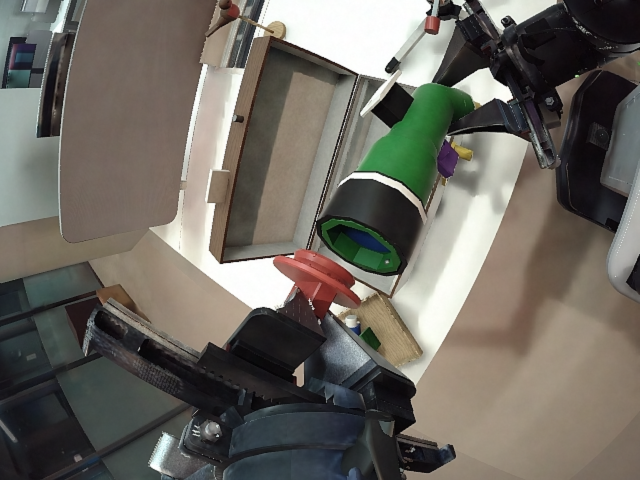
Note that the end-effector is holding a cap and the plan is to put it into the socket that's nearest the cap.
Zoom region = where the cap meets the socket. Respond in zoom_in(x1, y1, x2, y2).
zoom_in(270, 160, 440, 330)
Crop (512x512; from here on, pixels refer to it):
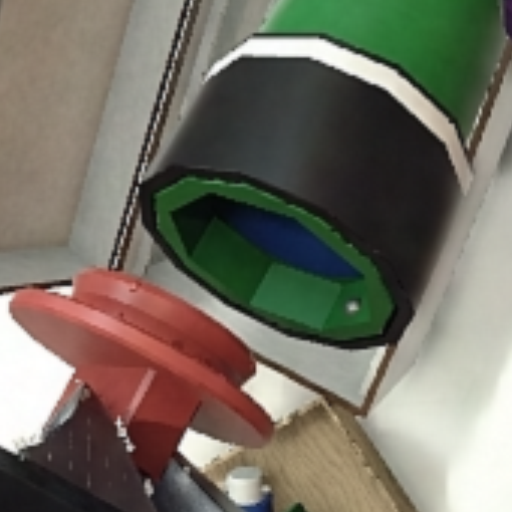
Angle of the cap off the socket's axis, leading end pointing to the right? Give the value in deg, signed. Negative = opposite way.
-1.7
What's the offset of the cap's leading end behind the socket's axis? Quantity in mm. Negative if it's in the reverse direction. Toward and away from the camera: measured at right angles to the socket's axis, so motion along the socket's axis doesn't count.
+6.7
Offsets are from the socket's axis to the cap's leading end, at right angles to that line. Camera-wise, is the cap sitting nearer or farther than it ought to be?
farther
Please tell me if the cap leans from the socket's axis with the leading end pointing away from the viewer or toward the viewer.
Toward
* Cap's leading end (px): x=167, y=320
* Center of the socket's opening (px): x=269, y=266
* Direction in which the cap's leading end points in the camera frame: [0.47, -0.83, 0.30]
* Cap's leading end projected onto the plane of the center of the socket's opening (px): x=209, y=248
